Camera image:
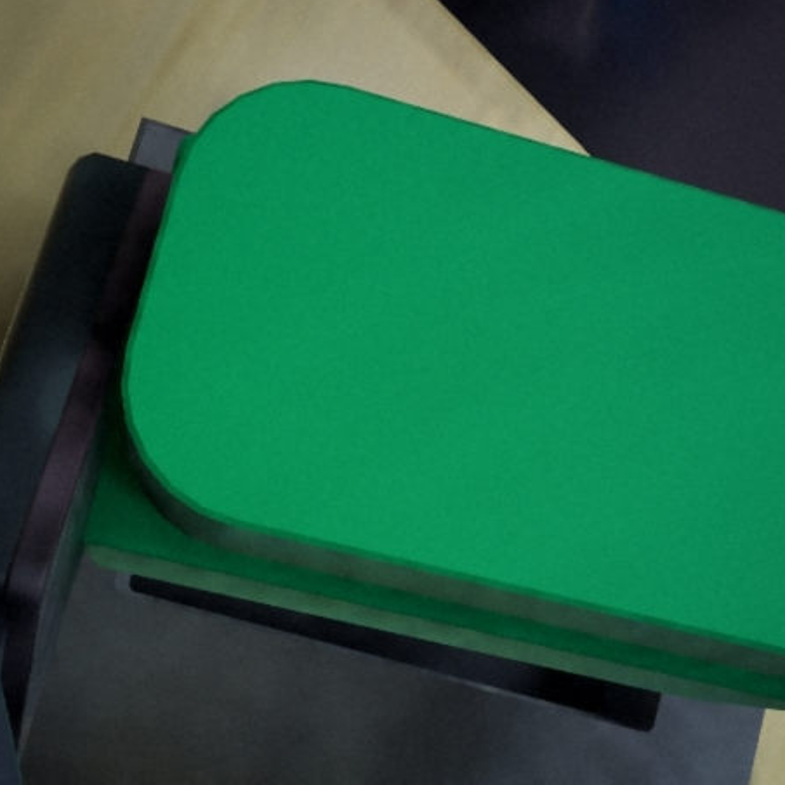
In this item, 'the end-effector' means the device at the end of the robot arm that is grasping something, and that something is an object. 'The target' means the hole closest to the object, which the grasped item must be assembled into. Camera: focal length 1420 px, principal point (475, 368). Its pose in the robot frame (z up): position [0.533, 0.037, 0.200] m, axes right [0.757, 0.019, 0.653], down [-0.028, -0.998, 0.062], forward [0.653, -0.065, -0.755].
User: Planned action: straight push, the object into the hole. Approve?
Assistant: No. Tilt the object's rear end 2.8 degrees left and 2.2 degrees down in the image, pivoting on its leading end. Roll it 2.3 degrees clockwise, as seen from its rear end. Move the object 0.0017 m right and 0.0033 m down in the image. Then guide it straight in.
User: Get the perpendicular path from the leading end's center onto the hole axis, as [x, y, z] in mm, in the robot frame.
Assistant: [1.1, -3.3, 1.5]
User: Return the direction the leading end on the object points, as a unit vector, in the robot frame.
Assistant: [0.45, -0.25, -0.86]
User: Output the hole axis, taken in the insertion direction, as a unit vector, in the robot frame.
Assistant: [0.50, -0.21, -0.84]
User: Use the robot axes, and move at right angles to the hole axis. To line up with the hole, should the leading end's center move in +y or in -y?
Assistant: -y
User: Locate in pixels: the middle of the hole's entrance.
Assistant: (426, 525)
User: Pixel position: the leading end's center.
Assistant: (442, 483)
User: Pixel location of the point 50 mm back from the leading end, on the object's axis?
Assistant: (589, 406)
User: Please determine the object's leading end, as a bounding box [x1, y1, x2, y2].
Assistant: [90, 258, 753, 702]
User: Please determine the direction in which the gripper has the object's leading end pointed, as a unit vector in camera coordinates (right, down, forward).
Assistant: [-0.22, 0.18, 0.96]
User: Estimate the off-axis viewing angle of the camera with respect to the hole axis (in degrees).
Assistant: 8.2 degrees
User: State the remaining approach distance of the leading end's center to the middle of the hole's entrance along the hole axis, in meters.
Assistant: Hard to tell from nearly end-on: probably 0.0090 to 0.0270 m. A look from the side would help.
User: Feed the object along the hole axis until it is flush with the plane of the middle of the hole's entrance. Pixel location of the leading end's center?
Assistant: (412, 496)
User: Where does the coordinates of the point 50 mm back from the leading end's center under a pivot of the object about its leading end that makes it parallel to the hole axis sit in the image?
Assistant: (554, 434)
